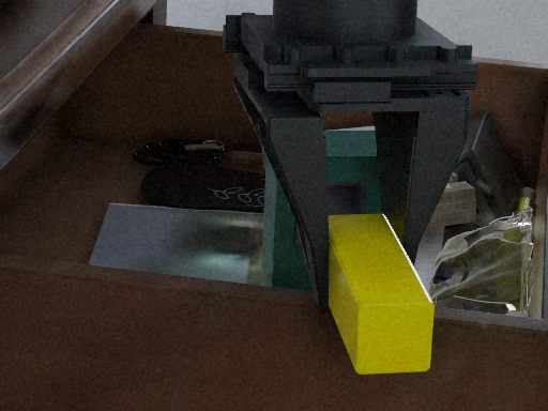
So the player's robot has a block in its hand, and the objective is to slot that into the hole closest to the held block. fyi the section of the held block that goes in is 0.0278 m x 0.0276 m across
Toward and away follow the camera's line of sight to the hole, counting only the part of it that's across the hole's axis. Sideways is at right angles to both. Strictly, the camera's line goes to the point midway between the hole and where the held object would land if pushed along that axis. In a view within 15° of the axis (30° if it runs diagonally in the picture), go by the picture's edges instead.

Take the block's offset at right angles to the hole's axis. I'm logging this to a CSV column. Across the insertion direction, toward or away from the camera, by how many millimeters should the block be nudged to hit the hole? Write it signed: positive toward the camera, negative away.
-18.6
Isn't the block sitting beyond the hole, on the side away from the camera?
No
